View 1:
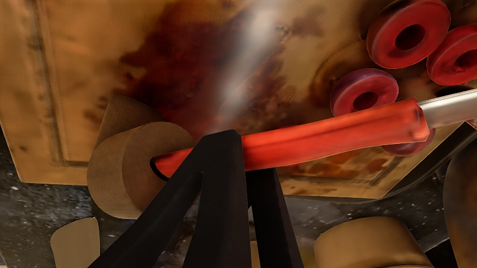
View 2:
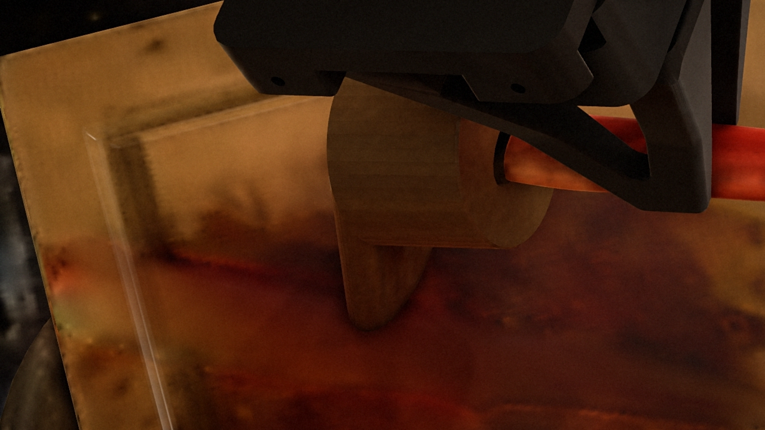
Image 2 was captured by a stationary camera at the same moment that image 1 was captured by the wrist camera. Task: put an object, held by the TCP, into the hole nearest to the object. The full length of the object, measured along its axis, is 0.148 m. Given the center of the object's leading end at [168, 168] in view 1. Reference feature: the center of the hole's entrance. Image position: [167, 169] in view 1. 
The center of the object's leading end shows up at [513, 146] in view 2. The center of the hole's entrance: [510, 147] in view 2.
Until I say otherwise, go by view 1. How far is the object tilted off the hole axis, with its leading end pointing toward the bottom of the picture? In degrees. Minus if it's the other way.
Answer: 1

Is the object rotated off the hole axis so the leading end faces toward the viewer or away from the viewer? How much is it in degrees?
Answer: 3° toward
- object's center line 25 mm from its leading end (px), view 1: [213, 160]
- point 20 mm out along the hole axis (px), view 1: [200, 164]
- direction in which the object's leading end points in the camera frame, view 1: [-0.77, 0.18, 0.61]
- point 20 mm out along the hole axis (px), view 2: [601, 148]
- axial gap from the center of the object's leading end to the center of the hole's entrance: 0.6 mm
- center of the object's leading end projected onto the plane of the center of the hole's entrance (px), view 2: [510, 146]
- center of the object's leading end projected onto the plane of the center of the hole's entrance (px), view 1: [167, 168]
